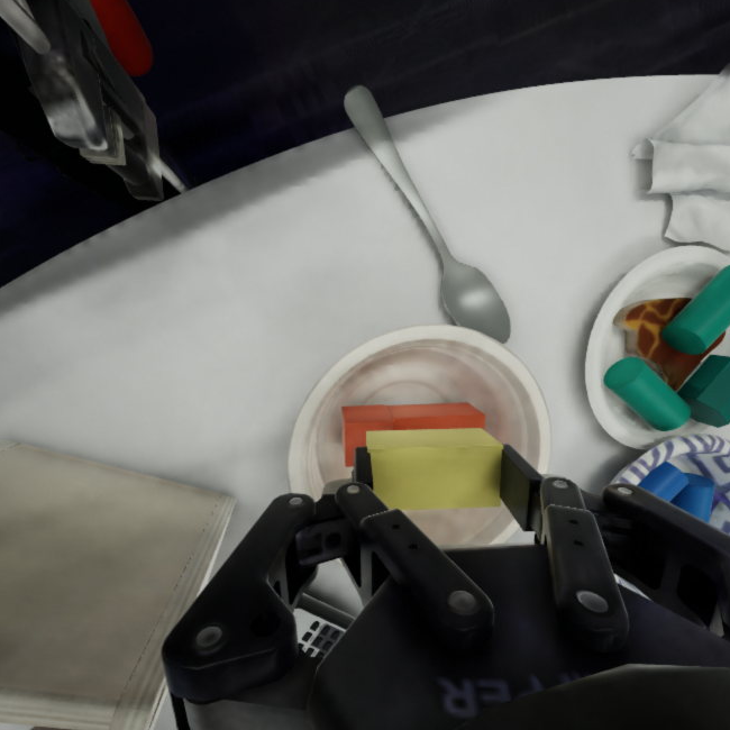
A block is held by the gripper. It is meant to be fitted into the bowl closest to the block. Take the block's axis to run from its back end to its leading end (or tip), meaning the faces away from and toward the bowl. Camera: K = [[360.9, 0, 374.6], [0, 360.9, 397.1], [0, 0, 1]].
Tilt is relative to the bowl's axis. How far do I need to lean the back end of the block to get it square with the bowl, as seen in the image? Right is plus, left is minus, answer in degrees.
7.1°
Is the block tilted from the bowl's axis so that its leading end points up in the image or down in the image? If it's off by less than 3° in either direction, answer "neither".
neither
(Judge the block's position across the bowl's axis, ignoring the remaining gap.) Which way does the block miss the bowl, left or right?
left
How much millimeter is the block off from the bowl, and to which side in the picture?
7 mm to the left
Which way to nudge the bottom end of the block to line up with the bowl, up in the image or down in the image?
down
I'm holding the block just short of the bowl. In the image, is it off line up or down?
up
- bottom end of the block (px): x=423, y=456
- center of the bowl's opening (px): x=428, y=463
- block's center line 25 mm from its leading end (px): x=433, y=475
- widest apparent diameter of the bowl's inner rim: 247 px
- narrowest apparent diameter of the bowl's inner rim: 221 px
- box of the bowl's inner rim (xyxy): [303, 339, 539, 570]
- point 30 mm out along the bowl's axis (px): x=447, y=487
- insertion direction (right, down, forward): [-0.17, -0.21, 0.96]
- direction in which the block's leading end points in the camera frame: [-0.05, -0.18, 0.98]
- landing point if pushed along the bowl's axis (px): x=415, y=446
